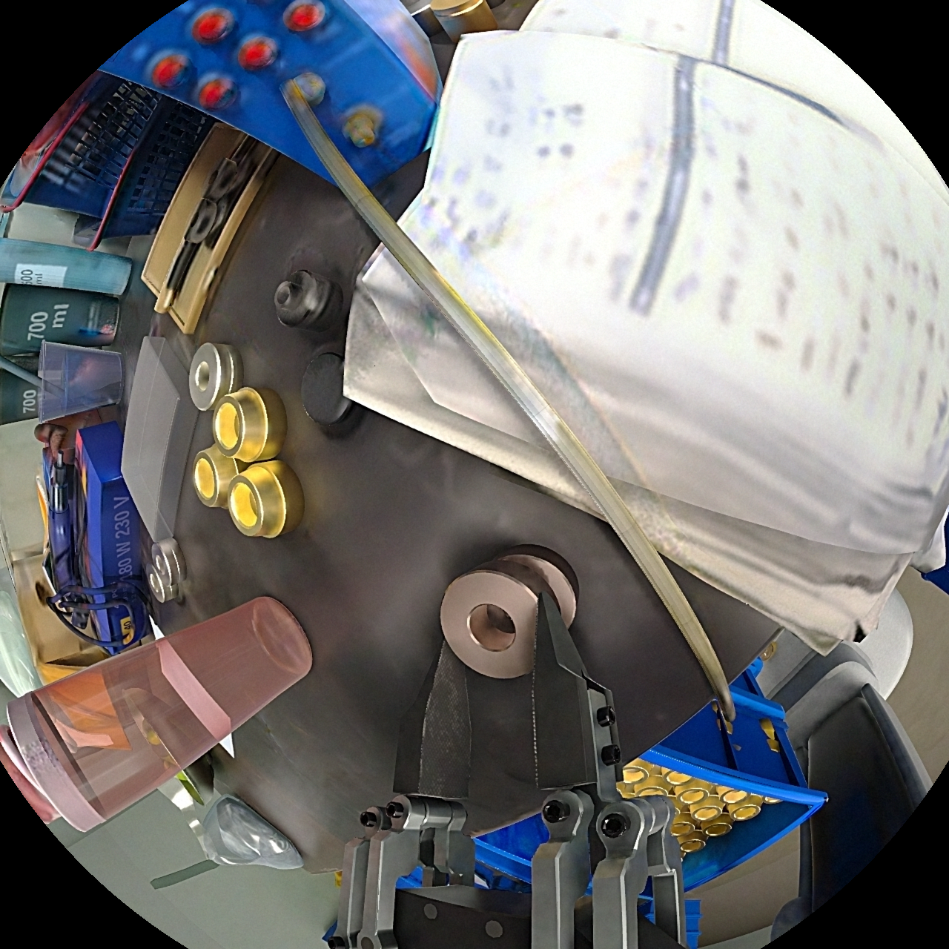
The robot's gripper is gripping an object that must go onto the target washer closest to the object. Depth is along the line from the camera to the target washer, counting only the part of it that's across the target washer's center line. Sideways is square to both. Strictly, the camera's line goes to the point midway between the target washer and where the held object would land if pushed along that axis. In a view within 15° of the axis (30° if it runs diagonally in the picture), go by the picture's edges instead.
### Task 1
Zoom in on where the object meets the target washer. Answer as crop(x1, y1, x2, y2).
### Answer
crop(410, 520, 610, 720)
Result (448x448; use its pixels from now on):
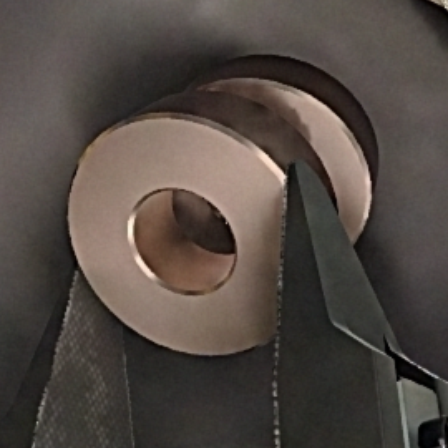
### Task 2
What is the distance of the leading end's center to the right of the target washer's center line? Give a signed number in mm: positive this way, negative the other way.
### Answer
-3
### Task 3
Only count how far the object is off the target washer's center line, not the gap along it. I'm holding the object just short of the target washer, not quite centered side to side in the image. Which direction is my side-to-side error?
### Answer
Leftward.
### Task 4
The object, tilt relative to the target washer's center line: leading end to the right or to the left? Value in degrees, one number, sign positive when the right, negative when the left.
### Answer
8
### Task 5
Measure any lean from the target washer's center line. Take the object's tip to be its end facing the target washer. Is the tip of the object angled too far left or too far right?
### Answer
Too far right
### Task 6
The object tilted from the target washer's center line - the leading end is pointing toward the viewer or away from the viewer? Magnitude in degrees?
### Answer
1° away
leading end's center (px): x=218, y=208
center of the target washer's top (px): x=252, y=189
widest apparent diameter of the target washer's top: 234 px
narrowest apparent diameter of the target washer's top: 201 px
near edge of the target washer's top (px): x=306, y=94
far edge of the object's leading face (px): x=167, y=293
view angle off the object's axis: 33°
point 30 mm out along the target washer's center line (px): x=198, y=284
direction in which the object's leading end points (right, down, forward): [0.47, -0.06, 0.88]
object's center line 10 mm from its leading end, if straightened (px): x=198, y=239
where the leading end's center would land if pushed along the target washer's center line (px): x=235, y=180
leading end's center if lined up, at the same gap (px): x=236, y=218
